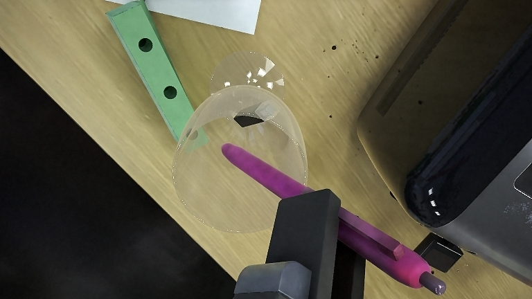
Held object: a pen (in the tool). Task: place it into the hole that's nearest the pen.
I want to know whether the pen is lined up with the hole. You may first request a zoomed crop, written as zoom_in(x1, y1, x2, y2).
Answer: zoom_in(140, 50, 280, 190)
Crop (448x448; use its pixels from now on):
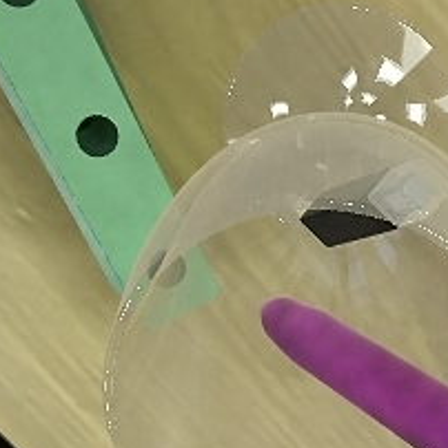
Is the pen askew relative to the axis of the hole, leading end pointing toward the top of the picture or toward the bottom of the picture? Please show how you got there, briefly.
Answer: Leading end at [266, 308]
50 mm back along its center line: [407, 400]
If it were straight, that would be at [390, 431]
The difference has a component of 26.8 px toward the top of the picture
At about 6.41 px/mm, that's 26.8 / 6.41 = 4.2 mm
Its back end leans asin(4.2 / 50) = 5° that way, so its leading end points toward the bottom of the picture
Answer: Down
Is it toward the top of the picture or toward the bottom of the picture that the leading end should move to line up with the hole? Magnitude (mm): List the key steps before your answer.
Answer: Leading end at [266, 308], hole at [97, 136]
Gap along the axis ≈ 144.5 mm
Pushed straight in, it lands at [79, 122]
Its miss has a component of 15.4 px toward the top of the picture
Scale that way ≈ 3.67 px/mm
Offset = 15.4 / 3.67 = 4.2 mm
Answer: 4.2 mm down
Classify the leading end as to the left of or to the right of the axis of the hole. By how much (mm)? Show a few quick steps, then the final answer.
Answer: Leading end at [266, 308], hole at [97, 136]
Gap along the axis ≈ 144.5 mm
Pushed straight in, it lands at [79, 122]
Its miss has a component of 16.7 px left
Scale that way ≈ 3.77 px/mm
Offset = 16.7 / 3.77 = 4.4 mm
Answer: 4.4 mm left
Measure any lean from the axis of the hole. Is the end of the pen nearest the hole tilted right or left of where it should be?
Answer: left
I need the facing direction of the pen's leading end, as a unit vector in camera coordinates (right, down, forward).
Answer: [-0.48, -0.26, 0.84]
